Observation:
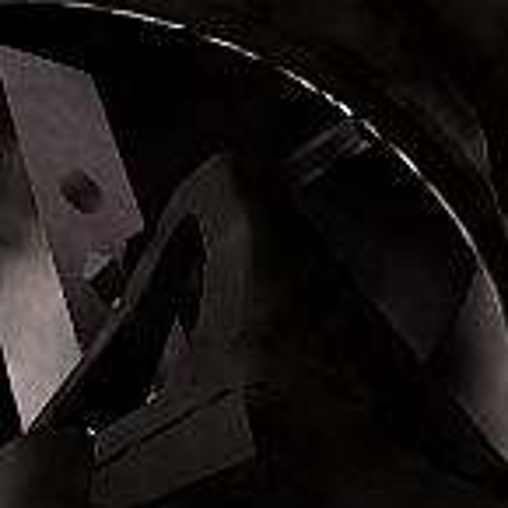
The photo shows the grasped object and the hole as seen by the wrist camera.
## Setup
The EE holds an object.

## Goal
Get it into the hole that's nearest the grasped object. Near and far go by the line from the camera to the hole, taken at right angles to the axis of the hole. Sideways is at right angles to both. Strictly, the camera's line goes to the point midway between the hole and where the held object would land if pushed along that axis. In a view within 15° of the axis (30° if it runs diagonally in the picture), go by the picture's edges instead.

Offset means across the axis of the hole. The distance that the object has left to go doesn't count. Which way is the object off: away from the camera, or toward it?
away
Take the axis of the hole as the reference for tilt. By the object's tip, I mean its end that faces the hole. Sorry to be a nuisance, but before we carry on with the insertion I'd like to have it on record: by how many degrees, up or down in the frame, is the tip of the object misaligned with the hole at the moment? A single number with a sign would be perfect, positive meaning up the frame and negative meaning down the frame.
+7°
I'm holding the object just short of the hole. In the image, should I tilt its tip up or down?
Down
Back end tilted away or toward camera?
toward
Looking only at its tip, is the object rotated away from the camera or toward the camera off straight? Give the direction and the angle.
Away from the camera, 12°
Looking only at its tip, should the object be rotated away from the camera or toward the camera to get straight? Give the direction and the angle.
Toward the camera, 12°
